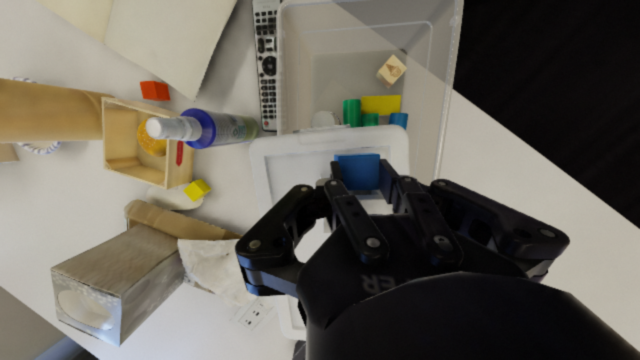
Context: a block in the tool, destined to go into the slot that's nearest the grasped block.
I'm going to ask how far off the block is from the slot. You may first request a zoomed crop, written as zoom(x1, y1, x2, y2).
zoom(310, 120, 410, 220)
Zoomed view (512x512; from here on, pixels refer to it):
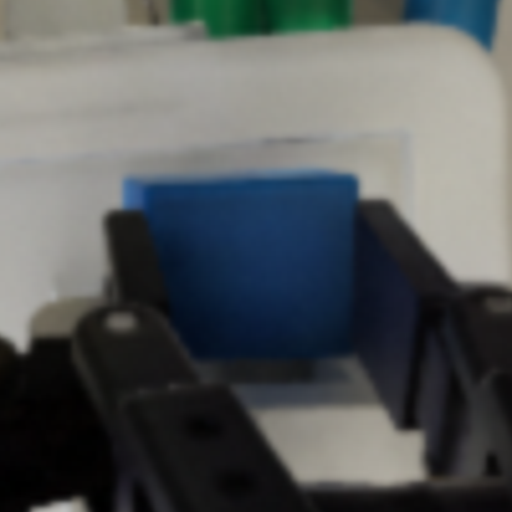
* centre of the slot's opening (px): (231, 368)
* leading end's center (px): (234, 349)
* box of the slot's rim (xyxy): [116, 351, 355, 386]
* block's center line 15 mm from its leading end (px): (235, 263)
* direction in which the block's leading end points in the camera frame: [0.03, 0.98, 0.21]
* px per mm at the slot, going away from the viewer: 1.7
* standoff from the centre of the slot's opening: 2.7 mm
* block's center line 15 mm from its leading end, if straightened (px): (237, 263)
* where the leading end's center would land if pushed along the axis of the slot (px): (234, 365)
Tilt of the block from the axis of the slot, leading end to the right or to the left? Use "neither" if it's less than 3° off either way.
neither
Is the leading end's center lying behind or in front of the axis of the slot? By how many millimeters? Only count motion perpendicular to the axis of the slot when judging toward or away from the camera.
Unclear from this view: probably between 3.0 mm in front and 10.0 mm behind. I'd look again from closer, or from another side.
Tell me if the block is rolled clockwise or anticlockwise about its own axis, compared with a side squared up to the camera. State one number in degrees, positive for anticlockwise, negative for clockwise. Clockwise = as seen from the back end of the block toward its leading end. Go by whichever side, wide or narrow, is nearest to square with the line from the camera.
11.1
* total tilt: 1.9°
